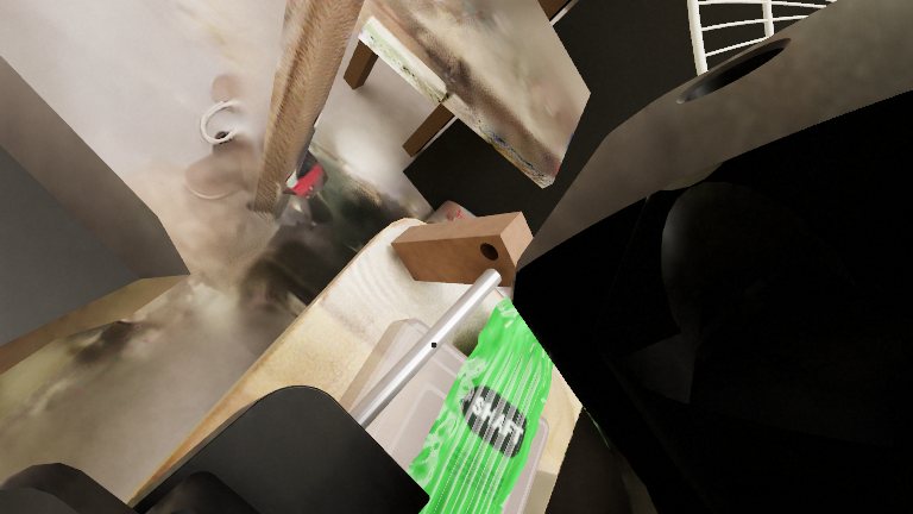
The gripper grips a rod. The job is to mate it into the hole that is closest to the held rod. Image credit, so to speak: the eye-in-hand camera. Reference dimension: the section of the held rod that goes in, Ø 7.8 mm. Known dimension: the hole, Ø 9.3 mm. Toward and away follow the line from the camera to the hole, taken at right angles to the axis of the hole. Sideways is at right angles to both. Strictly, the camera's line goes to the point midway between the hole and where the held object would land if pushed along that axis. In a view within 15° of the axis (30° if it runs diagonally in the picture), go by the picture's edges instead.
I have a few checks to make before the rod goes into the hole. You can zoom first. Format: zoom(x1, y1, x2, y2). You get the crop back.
zoom(430, 200, 550, 320)
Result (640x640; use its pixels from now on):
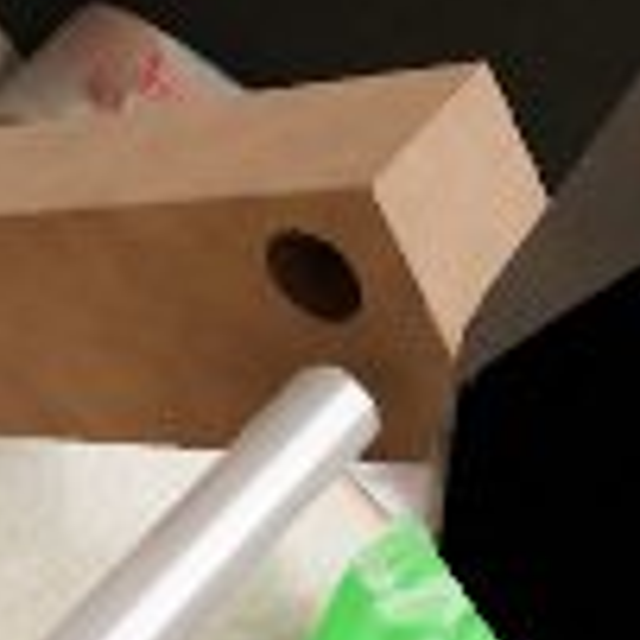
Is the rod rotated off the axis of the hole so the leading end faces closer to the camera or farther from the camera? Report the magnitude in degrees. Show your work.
Leading end at (346, 394)
20 mm back along its center line: (185, 566)
If it were straight, that would be at (202, 564)
The difference has a component of 15.0 px farther from the camera
At about 6.33 px/mm, that's 15.0 / 6.33 = 2.4 mm
Its tail end leans asin(2.4 / 20) = 7° that way, so its leading end points closer to the camera
Final answer: closer, 7°
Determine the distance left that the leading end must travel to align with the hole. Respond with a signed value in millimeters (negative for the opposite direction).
8.1
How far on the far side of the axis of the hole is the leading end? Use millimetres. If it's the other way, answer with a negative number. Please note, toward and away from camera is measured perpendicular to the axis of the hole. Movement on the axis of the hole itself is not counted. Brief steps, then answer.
Leading end at (346, 394), hole at (313, 277)
Gap along the axis ≈ 4.4 mm
Pushed straight in, it lands at (375, 360)
Its miss has a component of 21.8 px farther from the camera
Scale that way ≈ 7.45 px/mm
Offset = 21.8 / 7.45 = 2.9 mm
Final answer: 2.9
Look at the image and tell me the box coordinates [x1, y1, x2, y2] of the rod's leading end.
[308, 357, 385, 431]
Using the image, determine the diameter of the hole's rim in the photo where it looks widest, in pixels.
114 px
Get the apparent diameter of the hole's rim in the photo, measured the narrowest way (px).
68 px
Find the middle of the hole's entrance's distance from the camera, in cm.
14.8 cm
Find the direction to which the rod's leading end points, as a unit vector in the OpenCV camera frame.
[0.65, -0.62, 0.43]
